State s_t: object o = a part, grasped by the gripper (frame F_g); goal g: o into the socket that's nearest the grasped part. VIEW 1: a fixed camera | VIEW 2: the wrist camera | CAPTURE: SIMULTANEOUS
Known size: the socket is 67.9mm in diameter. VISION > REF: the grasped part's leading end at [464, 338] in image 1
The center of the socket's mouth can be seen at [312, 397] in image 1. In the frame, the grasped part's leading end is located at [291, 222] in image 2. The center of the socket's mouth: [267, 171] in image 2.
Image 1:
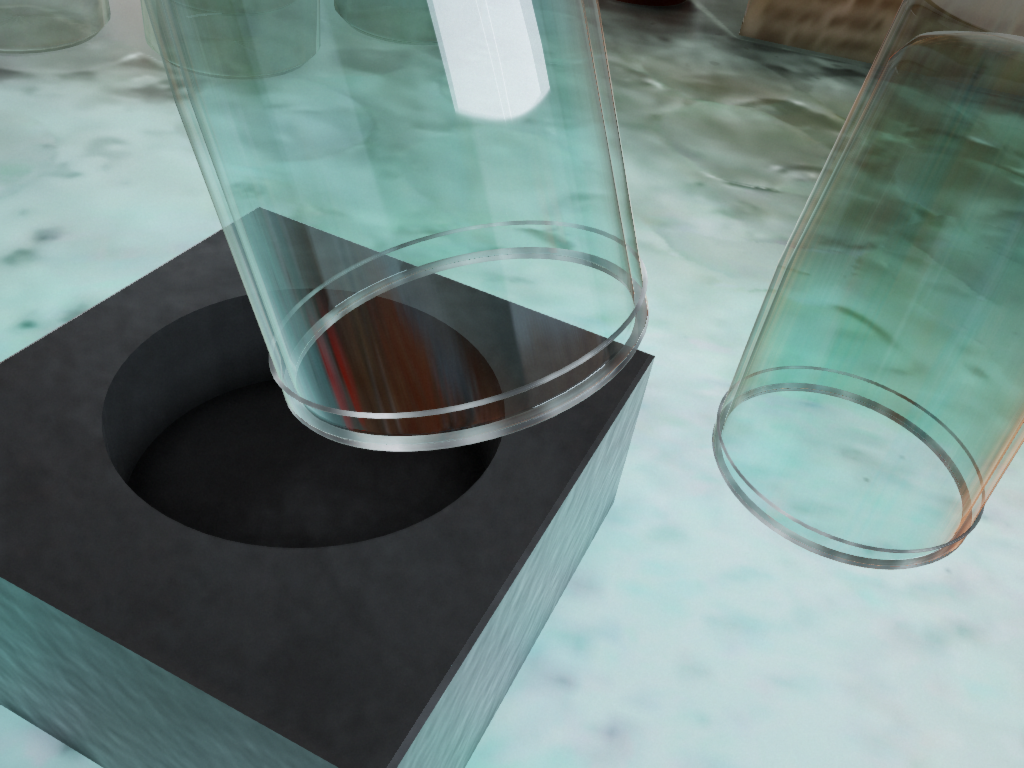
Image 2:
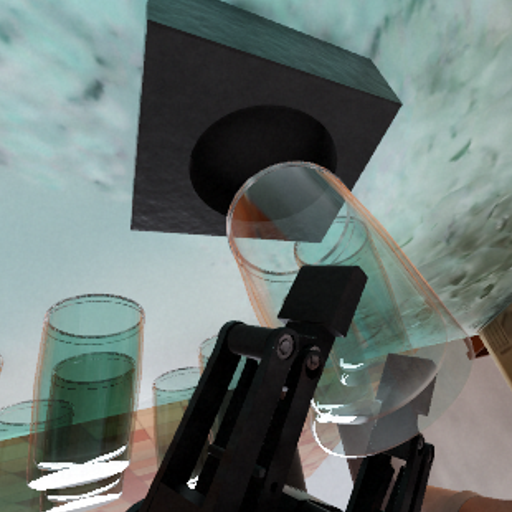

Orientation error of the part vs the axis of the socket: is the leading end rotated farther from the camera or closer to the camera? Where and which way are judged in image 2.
Farther
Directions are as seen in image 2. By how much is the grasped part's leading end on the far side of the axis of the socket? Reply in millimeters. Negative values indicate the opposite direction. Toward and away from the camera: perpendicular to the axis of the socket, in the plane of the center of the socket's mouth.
26
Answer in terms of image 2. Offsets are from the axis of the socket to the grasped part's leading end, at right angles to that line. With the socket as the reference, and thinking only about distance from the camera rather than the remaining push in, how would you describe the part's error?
Further from the camera than the target
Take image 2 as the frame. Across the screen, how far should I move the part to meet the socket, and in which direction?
5 mm to the left
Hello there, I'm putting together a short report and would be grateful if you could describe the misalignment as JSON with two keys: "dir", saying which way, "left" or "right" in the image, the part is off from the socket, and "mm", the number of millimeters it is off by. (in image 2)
{"dir": "right", "mm": 5}
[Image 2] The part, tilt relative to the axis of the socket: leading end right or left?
Left
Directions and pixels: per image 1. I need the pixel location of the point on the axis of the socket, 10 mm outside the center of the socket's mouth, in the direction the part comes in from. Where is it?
[311, 352]
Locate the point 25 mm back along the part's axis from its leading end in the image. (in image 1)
[429, 206]
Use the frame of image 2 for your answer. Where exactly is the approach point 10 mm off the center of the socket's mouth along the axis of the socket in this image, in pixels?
[271, 186]
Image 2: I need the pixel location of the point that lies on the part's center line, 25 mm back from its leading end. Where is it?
[307, 246]
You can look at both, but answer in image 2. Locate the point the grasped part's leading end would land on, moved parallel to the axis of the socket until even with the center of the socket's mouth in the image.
[287, 206]
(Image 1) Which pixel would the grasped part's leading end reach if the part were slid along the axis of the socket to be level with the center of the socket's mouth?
[459, 388]
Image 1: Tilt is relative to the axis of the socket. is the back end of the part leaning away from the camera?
yes
